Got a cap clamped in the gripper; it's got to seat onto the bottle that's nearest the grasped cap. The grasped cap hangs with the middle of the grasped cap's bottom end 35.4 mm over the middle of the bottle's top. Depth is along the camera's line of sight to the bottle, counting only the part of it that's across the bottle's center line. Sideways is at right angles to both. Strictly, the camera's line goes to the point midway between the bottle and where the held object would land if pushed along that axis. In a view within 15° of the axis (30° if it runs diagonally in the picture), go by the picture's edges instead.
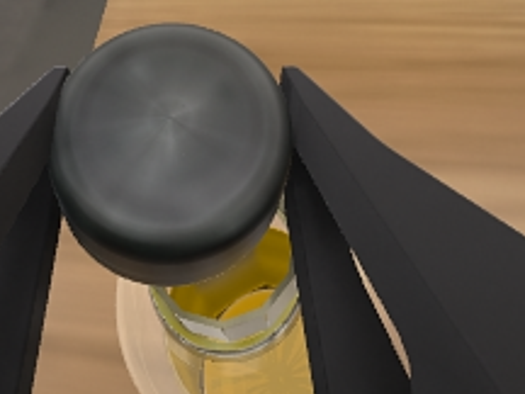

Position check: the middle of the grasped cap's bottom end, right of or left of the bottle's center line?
left
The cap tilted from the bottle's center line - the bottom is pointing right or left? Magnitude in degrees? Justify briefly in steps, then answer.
Bottom at (171, 161)
10 mm back along its center line: (171, 138)
If it were straight, that would be at (160, 138)
The difference has a component of 9.4 px right
At about 5.86 px/mm, that's 9.4 / 5.86 = 1.6 mm
Its upper end leans asin(1.6 / 10) = 9° that way, so its bottom points left
=> left, 9°
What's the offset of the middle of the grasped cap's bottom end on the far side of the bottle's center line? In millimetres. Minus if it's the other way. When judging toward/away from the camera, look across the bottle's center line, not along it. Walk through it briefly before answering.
Bottom at (171, 161), bottle at (220, 235)
Gap along the axis ≈ 35.4 mm
Pushed straight on, it lands at (200, 224)
Its miss has a component of 19.0 px farther from the camera
Scale that way ≈ 4.54 px/mm
Offset = 19.0 / 4.54 = 4.2 mm
=> +4.2
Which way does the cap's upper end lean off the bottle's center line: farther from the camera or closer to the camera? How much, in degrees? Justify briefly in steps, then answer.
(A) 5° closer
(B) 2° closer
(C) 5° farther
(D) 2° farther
Bottom at (171, 161)
10 mm back along its center line: (171, 138)
If it were straight, that would be at (160, 138)
The difference has a component of 4.5 px closer to the camera
At about 5.28 px/mm, that's 4.5 / 5.28 = 0.9 mm
Its upper end leans asin(0.9 / 10) = 5° that way, so its bottom points farther from the camera
=> A
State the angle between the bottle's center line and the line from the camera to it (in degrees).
18°
